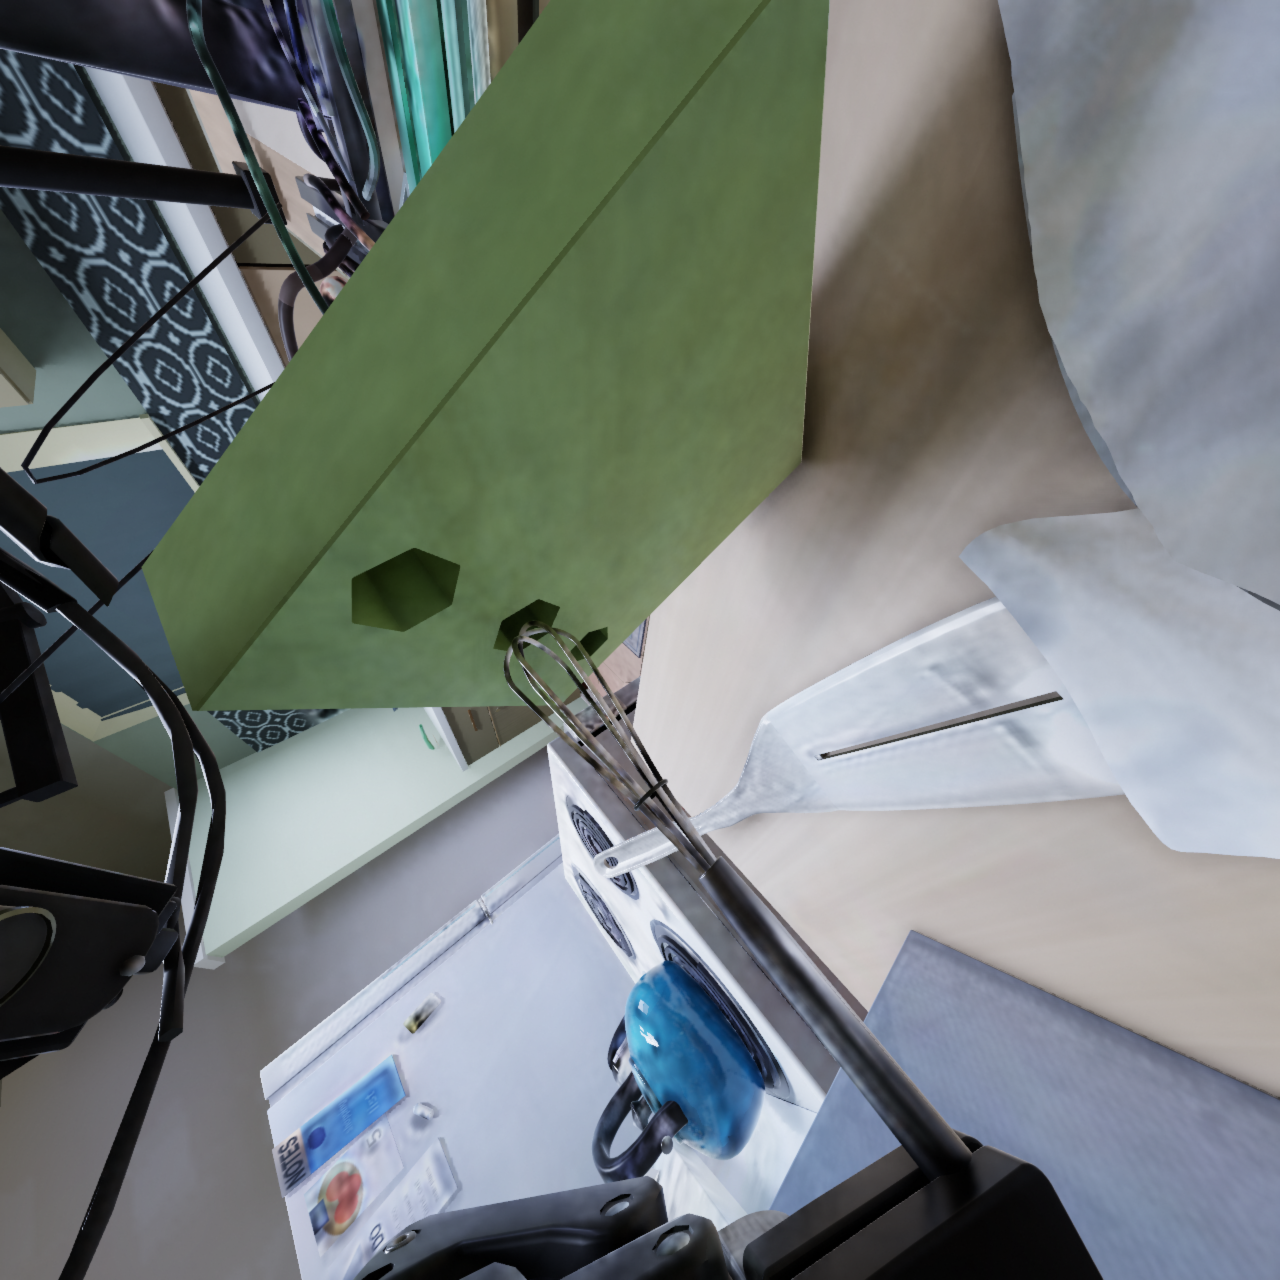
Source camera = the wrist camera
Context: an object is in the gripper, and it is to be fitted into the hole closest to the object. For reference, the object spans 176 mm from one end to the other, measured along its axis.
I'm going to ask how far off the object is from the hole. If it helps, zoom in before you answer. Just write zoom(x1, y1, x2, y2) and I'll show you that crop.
zoom(330, 480, 700, 850)
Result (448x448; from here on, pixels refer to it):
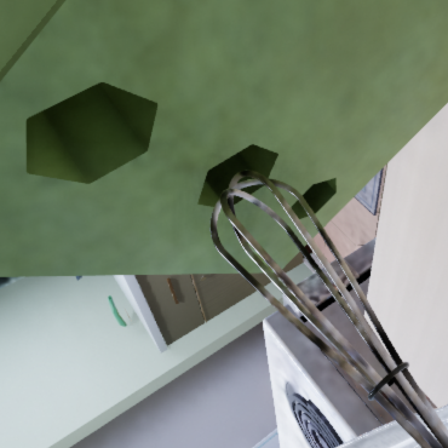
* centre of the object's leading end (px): (230, 184)
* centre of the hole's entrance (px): (239, 178)
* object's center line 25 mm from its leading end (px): (304, 276)
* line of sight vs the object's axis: 56°
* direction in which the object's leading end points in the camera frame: [-0.64, -0.67, 0.38]
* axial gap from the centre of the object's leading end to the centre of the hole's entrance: 3.3 mm
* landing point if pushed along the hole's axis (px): (221, 172)

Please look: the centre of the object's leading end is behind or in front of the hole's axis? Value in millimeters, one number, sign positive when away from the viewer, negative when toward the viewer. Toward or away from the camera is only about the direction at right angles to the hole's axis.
-5.7

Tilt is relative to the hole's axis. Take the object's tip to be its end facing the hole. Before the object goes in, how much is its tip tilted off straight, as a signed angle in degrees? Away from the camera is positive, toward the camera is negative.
+3°

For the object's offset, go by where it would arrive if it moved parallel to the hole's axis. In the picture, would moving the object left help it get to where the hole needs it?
No
